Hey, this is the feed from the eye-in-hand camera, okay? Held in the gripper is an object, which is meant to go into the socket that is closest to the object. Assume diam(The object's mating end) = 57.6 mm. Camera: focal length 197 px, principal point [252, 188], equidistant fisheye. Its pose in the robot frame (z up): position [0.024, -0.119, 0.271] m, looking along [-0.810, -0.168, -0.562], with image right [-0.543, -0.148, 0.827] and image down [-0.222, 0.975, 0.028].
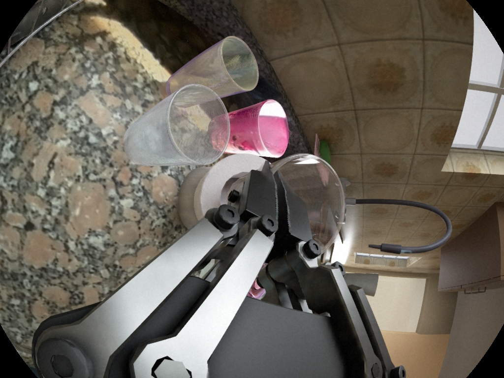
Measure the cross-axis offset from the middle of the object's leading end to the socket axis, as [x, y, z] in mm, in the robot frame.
[0.2, -0.7, -0.1]
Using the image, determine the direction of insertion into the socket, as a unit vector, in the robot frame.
[-0.56, 0.00, -0.83]
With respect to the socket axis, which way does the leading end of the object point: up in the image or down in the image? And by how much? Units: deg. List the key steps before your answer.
Leading end at [250, 200]
50 mm back along its center line: [274, 204]
If it were straight, that would be at [274, 197]
The difference has a component of 6.6 px down in the image
At about 1.3 px/mm, that's 6.6 / 1.3 = 5.1 mm
Its tail end leans asin(5.1 / 50) = 6° that way, so its leading end points up in the image
Answer: Up, 6 degrees
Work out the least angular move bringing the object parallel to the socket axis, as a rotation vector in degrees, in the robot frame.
[5, 1, -3]
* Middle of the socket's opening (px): [248, 200]
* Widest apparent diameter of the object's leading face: 49 px
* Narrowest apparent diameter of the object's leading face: 46 px
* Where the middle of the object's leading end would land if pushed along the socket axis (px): [248, 200]
